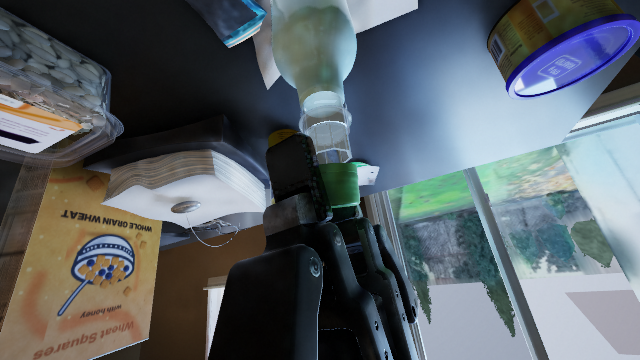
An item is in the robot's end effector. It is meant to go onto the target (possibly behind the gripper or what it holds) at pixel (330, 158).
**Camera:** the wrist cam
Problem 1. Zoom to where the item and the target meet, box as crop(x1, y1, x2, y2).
crop(270, 120, 380, 230)
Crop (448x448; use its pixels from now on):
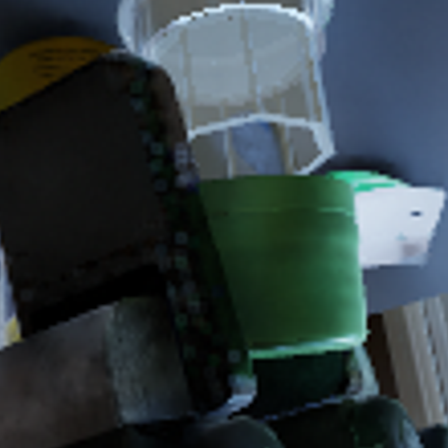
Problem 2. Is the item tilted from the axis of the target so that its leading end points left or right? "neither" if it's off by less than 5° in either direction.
neither
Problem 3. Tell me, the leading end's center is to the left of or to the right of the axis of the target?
left
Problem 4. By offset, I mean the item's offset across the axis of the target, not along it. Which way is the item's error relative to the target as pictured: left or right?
Left
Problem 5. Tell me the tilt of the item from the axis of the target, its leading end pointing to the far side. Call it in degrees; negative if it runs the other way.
-12.1
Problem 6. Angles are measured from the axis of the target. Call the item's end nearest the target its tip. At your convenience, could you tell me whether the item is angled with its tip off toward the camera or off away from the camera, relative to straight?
Toward
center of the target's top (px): (246, 158)
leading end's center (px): (237, 201)
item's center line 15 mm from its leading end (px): (251, 334)
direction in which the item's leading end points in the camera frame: [-0.09, -0.98, 0.15]
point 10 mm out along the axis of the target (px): (258, 238)
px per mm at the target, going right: 8.7
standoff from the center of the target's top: 5.3 mm
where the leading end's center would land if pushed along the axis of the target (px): (231, 158)
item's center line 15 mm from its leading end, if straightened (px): (255, 328)
